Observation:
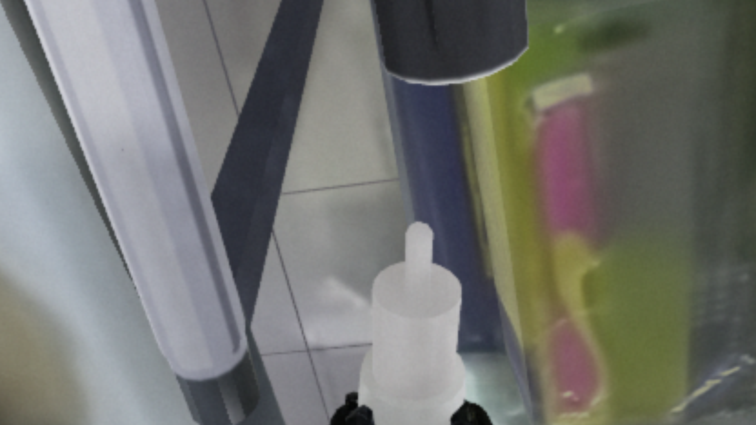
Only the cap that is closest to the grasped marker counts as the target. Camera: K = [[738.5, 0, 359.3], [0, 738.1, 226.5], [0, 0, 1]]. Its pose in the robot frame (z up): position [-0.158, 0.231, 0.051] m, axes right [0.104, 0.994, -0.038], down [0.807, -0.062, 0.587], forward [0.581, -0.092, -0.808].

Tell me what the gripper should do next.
Swing the grasped marker's tail end 10 degrees right, pivoting on its leading end. Move the grasped marker 4 mm right and 2 mm away from the camera. Then slide it straight in.
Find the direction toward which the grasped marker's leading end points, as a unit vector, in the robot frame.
[-1.00, 0.09, -0.01]
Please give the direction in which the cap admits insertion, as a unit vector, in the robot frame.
[-1.00, -0.09, 0.01]
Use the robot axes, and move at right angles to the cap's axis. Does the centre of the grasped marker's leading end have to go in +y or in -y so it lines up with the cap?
+y
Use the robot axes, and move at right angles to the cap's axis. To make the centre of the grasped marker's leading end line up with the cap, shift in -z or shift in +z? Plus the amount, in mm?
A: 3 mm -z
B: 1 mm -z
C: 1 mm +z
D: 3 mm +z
A
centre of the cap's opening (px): [455, 53]
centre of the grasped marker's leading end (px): [419, 224]
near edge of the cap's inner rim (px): [461, 79]
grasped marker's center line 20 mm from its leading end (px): [412, 398]
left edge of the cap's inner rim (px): [393, 64]
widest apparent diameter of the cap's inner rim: 125 px
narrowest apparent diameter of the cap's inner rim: 50 px
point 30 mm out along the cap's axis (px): [492, 351]
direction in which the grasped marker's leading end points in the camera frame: [-0.01, -0.81, -0.58]
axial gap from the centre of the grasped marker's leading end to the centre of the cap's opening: 13 mm
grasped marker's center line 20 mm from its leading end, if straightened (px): [450, 394]
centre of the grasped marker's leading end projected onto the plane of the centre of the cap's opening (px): [393, 78]
